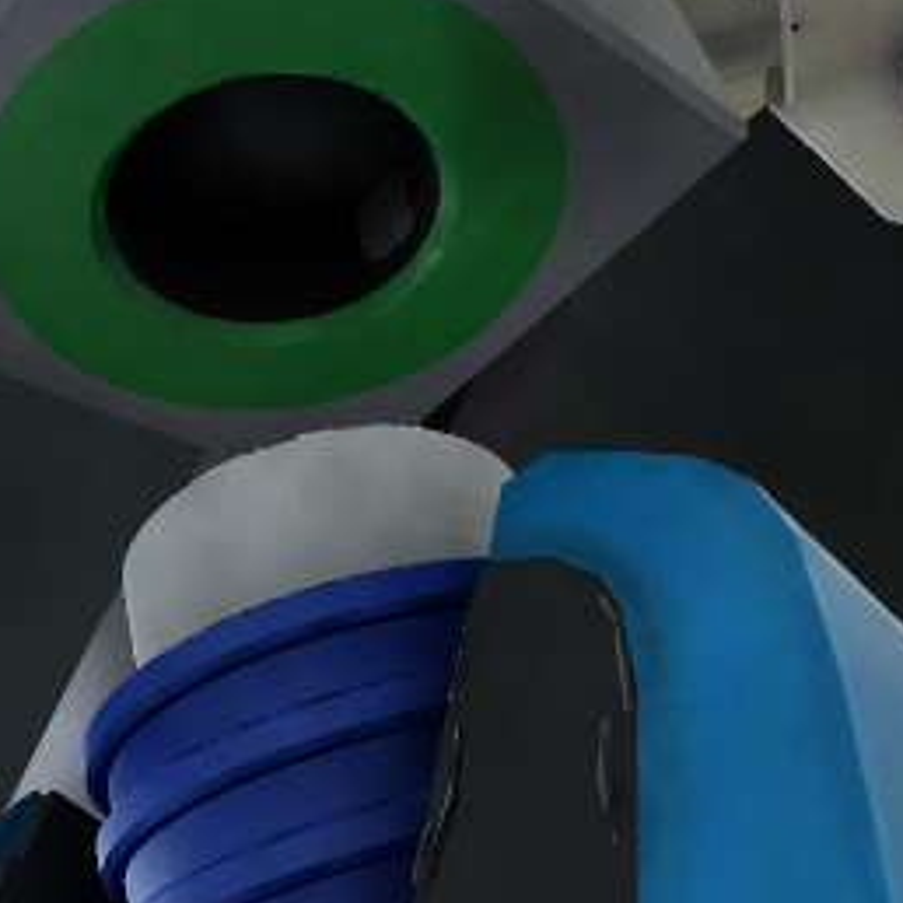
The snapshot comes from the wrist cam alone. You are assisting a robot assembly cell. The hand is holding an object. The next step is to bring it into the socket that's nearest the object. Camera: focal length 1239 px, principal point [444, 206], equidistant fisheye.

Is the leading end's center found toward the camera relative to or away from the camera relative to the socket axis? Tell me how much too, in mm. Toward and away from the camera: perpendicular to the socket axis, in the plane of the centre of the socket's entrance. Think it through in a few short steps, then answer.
Leading end at [323, 545], socket at [274, 221]
Gap along the axis ≈ 35.8 mm
Pushed straight in, it lands at [274, 236]
Its miss has a component of 15.1 px away from the camera
Scale that way ≈ 7.5 px/mm
Offset = 15.1 / 7.5 = 2.0 mm
Answer: away, 2.0 mm

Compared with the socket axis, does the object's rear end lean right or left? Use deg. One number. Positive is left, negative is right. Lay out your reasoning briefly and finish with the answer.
Leading end at [323, 545]
20 mm back along its center line: [389, 774]
If it were straight, that would be at [365, 778]
The difference has a component of 25.1 px right
At about 14.26 px/mm, that's 25.1 / 14.26 = 1.8 mm
Its rear end leans asin(1.8 / 20) = 5° that way, so its leading end points left
Answer: -5

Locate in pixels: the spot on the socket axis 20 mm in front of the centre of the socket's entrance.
[298, 378]

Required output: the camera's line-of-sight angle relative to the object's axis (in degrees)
59°

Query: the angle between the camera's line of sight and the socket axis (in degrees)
43°

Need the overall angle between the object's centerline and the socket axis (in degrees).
5°
